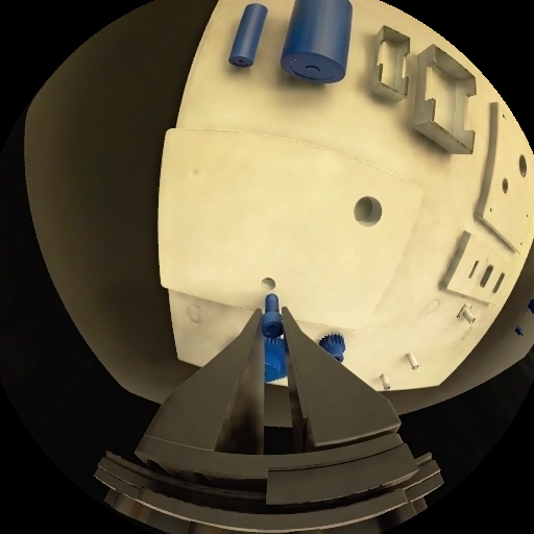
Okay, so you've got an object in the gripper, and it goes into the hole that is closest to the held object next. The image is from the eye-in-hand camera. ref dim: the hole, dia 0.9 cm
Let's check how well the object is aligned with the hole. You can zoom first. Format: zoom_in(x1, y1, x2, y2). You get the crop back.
zoom_in(220, 250, 330, 360)
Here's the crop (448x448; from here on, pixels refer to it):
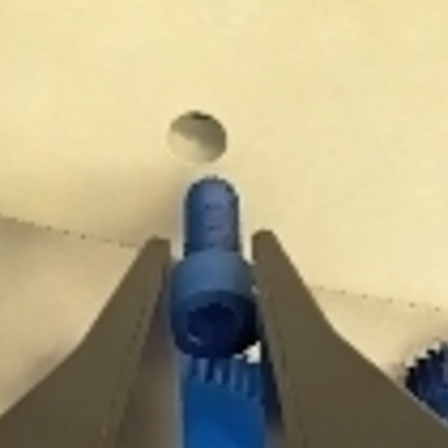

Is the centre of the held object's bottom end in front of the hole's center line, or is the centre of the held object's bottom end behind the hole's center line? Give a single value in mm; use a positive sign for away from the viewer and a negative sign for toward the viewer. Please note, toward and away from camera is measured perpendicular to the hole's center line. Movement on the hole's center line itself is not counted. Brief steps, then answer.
Leading end at x=211, y=198, hole at x=196, y=139
Gap along the axis ≈ 2.6 mm
Pushed straight in, it lands at x=213, y=189
Its miss has a component of 45.7 px away from the viewer
Scale that way ≈ 5.52 px/mm
Offset = 45.7 / 5.52 = 8.3 mm
=> 8.3

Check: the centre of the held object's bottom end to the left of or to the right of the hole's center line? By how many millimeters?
3.8 mm right

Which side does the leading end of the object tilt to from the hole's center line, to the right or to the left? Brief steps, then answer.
Leading end at x=211, y=198
20 mm back along its center line: x=213, y=285
If it were straight, that would be at x=198, y=286
The difference has a component of 14.8 px to the right
At about 7.65 px/mm, that's 14.8 / 7.65 = 1.9 mm
Its rear end leans asin(1.9 / 20) = 5° that way, so its leading end points to the left
=> left
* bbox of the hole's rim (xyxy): [166, 113, 226, 165]
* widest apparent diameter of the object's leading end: 54 px
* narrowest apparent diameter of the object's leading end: 44 px
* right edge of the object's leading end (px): x=238, y=201
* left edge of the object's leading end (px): x=185, y=195
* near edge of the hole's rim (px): x=200, y=113
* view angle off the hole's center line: 32 deg
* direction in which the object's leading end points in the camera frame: [0.01, -0.43, 0.90]
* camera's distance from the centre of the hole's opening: 12.1 cm
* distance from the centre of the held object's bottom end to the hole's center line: 9.1 mm
